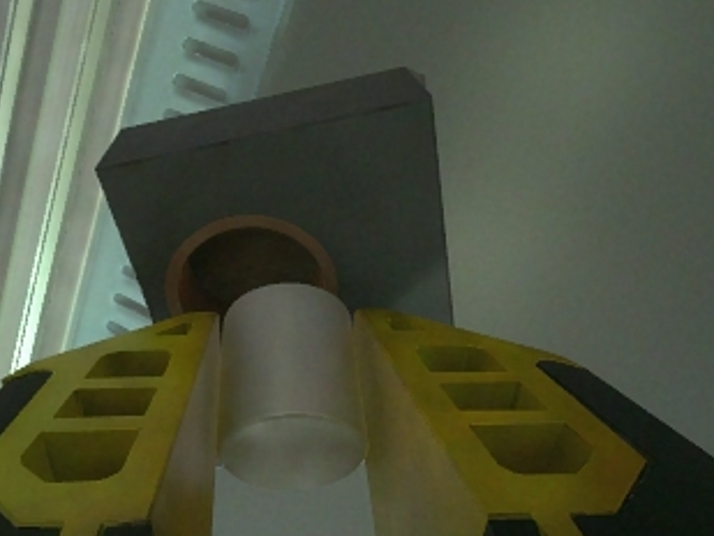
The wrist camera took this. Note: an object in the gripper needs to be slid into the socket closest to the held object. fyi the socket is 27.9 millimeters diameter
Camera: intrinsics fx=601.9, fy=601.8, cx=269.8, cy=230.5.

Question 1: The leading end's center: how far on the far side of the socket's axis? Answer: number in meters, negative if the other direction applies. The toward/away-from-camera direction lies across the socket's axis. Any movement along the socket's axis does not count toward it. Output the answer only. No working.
0.0056
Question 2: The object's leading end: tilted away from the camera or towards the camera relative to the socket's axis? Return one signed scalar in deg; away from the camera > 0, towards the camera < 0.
-14
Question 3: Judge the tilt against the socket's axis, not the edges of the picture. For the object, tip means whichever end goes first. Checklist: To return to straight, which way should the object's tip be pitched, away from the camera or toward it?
The tip should be pitched 14° away from the camera.
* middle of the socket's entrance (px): (251, 292)
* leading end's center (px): (287, 327)
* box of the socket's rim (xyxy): [177, 226, 325, 351]
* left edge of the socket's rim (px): (177, 293)
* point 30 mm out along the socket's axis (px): (248, 406)
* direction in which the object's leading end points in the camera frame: [-0.01, -0.66, 0.75]
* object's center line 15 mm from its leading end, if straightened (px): (290, 382)
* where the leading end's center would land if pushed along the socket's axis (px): (286, 316)
